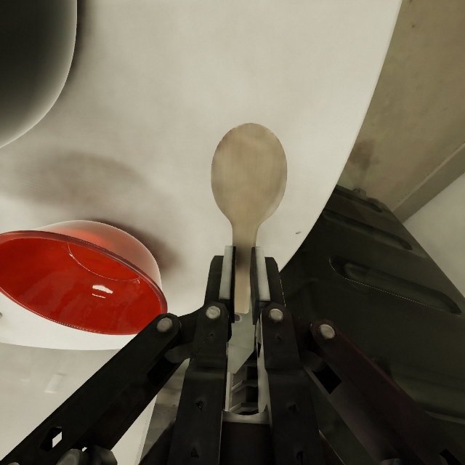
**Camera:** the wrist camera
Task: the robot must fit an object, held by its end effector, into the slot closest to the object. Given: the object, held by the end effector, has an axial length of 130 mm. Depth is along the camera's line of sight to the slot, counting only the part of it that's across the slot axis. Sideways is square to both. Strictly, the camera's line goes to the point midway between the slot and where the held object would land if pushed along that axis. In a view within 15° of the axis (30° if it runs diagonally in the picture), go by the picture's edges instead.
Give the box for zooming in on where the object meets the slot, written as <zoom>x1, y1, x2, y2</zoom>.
<zoom>200, 280, 300, 380</zoom>
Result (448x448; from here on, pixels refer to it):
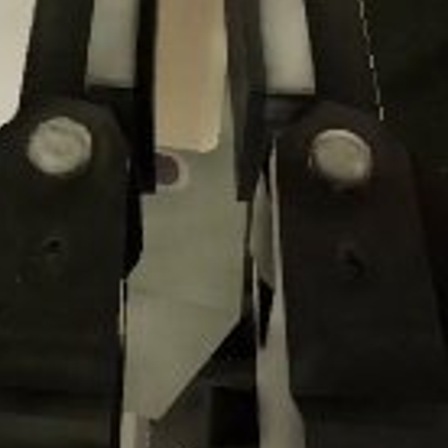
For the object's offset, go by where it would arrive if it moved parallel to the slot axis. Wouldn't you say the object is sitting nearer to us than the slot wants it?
Yes
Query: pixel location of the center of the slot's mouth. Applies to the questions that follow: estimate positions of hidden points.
[142, 163]
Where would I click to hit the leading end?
[176, 139]
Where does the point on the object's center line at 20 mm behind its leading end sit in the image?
[180, 70]
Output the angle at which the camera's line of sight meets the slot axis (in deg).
31
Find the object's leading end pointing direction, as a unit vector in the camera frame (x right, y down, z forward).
[-0.01, 0.77, 0.63]
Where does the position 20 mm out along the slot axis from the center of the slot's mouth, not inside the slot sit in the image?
[169, 108]
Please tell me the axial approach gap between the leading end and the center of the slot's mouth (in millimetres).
19
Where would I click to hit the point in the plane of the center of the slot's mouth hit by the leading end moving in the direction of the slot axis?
[149, 189]
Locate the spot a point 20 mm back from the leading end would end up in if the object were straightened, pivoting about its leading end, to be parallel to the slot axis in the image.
[210, 75]
